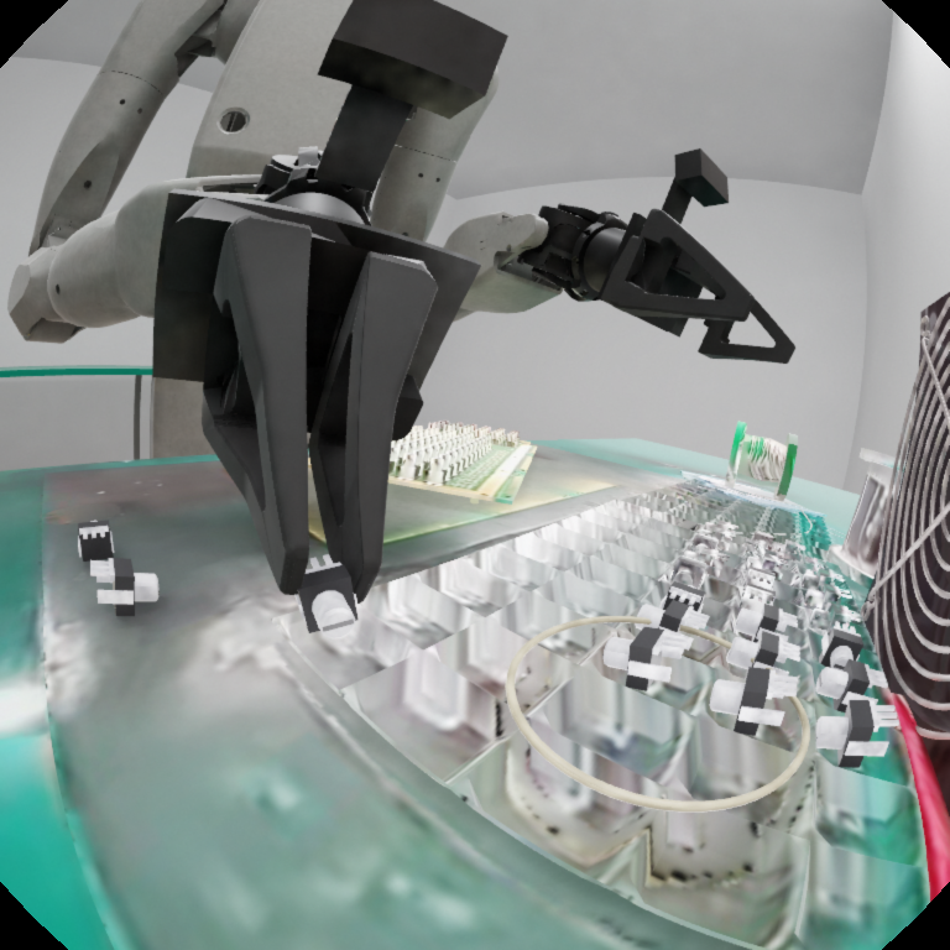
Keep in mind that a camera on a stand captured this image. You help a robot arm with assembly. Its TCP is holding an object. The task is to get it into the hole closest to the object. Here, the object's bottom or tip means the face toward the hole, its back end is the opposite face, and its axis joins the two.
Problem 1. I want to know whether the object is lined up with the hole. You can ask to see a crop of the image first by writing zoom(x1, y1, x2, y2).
zoom(190, 500, 470, 780)
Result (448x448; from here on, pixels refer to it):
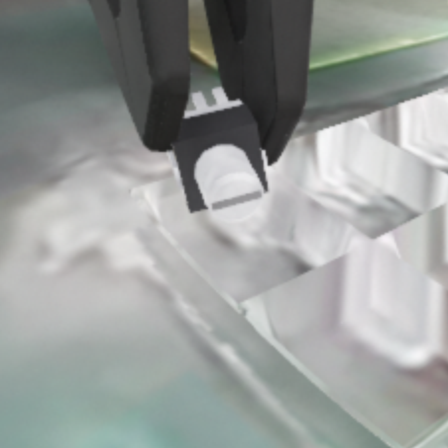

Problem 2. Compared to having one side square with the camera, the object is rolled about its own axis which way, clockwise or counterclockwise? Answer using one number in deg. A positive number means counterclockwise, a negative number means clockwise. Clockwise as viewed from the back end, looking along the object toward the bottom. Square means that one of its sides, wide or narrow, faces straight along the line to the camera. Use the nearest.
7

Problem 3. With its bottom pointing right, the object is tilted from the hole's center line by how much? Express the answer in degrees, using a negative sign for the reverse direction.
10

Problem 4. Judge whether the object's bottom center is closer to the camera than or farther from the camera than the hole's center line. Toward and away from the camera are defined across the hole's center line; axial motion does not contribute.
Farther

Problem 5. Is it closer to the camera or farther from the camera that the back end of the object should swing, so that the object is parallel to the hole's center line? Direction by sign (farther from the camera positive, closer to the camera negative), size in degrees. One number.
4

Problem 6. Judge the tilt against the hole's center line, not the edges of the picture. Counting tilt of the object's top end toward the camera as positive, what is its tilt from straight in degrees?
4°

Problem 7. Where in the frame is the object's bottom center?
(224, 191)

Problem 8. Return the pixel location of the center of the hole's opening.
(245, 218)

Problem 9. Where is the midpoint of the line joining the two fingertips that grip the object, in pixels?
(223, 134)

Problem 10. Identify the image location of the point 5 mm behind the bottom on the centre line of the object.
(217, 157)

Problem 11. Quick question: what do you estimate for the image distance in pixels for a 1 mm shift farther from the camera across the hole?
4.8

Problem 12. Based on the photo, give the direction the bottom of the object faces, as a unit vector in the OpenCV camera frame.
[0.01, 0.95, 0.32]

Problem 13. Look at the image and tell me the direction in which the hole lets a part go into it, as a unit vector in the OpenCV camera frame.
[-0.14, 0.97, 0.20]

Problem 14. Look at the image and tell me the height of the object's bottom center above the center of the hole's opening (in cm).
0.27 cm

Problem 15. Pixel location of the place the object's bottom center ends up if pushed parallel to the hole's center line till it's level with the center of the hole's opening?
(225, 210)
